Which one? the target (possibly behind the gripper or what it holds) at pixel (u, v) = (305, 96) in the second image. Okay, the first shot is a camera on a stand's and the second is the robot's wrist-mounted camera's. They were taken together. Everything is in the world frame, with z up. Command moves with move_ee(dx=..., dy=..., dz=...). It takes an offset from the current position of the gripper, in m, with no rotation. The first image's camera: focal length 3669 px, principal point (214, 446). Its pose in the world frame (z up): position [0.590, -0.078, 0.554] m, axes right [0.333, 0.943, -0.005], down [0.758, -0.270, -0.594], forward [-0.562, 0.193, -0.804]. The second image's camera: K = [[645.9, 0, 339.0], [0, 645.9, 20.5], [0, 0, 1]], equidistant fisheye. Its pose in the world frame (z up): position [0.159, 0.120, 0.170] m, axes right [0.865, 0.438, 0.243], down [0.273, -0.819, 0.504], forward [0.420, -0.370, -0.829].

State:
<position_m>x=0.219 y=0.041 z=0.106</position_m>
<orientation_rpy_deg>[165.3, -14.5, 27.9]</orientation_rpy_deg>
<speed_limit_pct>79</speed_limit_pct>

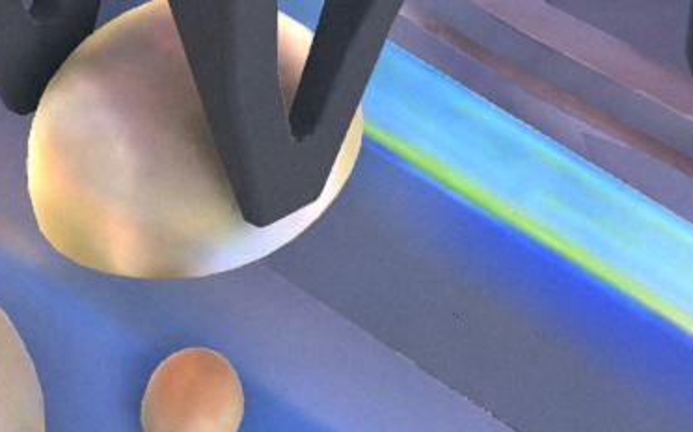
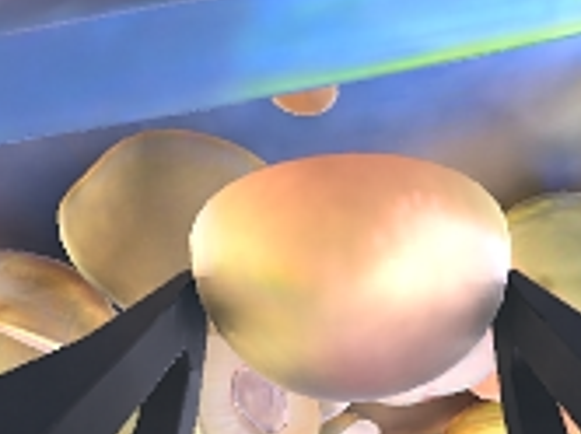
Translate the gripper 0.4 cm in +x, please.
move_ee(dx=0.004, dy=0.000, dz=0.000)
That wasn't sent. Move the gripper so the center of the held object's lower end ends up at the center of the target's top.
move_ee(dx=0.004, dy=-0.003, dz=-0.052)
